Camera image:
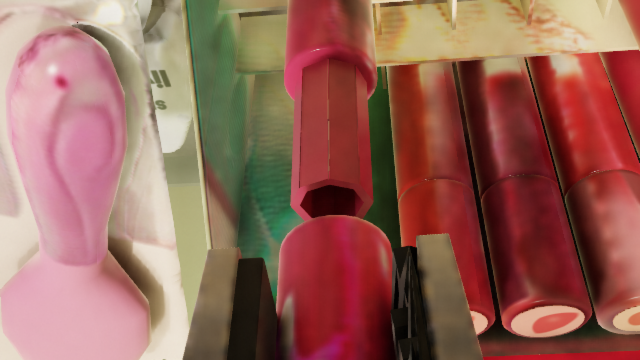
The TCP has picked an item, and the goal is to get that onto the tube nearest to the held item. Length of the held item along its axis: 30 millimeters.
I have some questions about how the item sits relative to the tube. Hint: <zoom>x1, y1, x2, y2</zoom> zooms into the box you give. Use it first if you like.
<zoom>180, 40, 500, 360</zoom>
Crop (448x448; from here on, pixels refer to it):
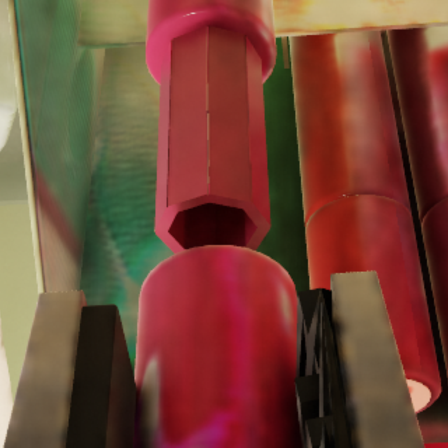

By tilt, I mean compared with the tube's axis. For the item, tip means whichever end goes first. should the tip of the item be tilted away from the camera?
no

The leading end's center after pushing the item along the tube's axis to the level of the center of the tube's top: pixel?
x=217, y=240

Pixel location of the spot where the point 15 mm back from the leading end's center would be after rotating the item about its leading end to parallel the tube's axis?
x=219, y=429

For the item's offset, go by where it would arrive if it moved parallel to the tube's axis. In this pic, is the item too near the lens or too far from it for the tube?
Too far

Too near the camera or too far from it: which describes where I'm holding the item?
Too far from it.

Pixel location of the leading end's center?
x=217, y=298

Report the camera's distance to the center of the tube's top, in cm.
10.4 cm

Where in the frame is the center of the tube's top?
x=212, y=229

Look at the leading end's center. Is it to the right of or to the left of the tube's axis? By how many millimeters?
Right, 0.5 mm

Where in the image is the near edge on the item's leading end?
x=217, y=241

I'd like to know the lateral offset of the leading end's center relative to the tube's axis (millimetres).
2.1 mm
